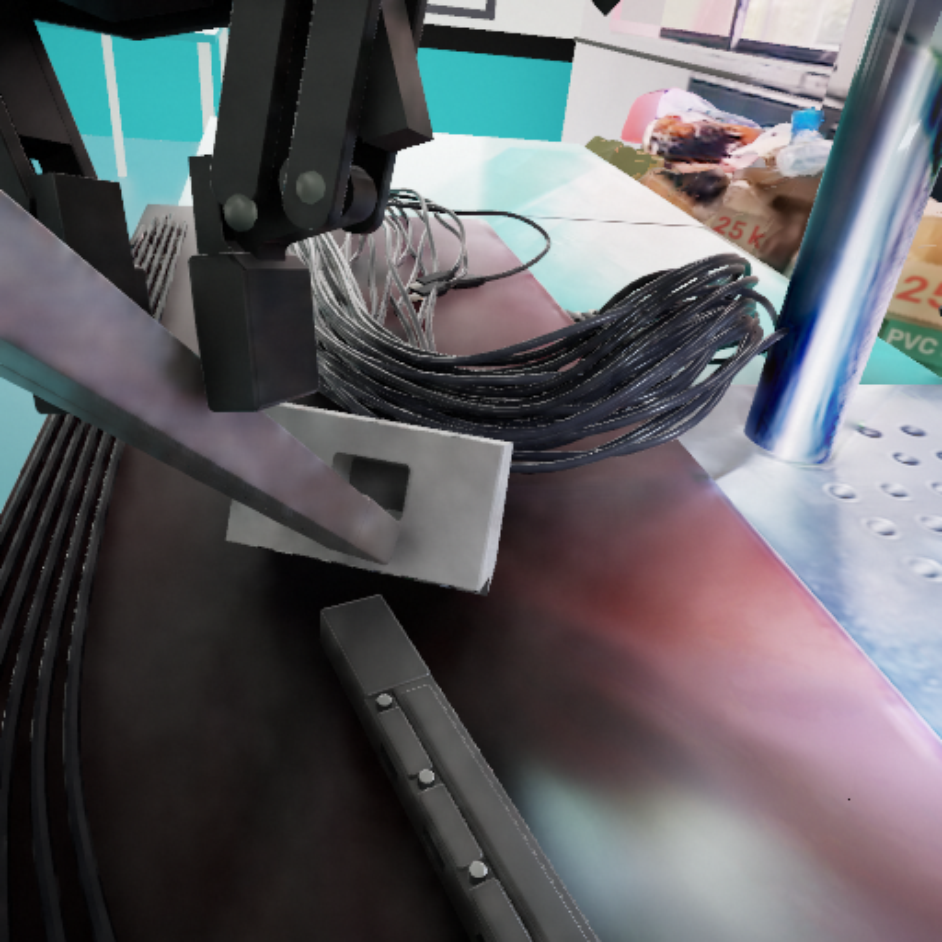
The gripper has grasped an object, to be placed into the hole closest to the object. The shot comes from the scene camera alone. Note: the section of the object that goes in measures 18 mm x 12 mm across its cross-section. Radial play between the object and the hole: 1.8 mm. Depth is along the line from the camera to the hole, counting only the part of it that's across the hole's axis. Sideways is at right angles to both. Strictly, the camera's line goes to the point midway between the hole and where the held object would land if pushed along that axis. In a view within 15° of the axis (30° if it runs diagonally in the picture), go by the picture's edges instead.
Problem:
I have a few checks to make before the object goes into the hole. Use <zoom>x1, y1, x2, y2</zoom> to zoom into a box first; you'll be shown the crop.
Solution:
<zoom>160, 320, 520, 680</zoom>
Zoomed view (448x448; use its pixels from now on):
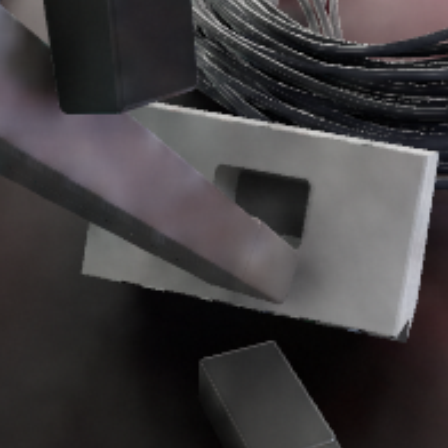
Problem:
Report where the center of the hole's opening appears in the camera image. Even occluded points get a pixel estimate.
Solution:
(257, 206)
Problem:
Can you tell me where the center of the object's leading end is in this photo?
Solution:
(254, 268)
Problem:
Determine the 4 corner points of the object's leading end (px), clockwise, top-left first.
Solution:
(225, 231), (302, 253), (284, 307), (207, 283)
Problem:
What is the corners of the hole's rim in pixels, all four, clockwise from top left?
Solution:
(216, 162), (311, 180), (299, 250), (205, 232)
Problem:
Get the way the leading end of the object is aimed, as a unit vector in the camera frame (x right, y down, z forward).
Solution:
[0.14, 0.26, 0.96]
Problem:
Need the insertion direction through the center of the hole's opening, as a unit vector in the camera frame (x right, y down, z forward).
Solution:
[0.14, -0.06, 0.99]
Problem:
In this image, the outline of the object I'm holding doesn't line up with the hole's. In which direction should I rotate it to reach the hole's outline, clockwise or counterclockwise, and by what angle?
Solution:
Counterclockwise, 5°.
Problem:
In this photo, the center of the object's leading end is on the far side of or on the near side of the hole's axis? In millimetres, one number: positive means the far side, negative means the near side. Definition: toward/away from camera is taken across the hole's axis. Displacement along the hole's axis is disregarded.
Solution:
4.7
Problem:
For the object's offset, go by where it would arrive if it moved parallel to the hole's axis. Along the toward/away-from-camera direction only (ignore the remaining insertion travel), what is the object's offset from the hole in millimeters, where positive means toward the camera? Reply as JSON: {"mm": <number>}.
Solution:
{"mm": -4.7}
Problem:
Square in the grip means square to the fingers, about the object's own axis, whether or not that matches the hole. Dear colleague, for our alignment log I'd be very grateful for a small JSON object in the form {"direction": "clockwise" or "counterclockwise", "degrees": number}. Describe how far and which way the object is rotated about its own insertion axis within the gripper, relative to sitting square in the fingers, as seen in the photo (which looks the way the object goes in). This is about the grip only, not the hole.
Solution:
{"direction": "clockwise", "degrees": 12}
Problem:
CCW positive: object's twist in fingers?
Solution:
-12°
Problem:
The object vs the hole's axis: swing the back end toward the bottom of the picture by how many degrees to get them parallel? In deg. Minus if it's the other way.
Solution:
17
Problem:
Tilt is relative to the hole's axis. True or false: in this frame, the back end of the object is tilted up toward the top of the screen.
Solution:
True
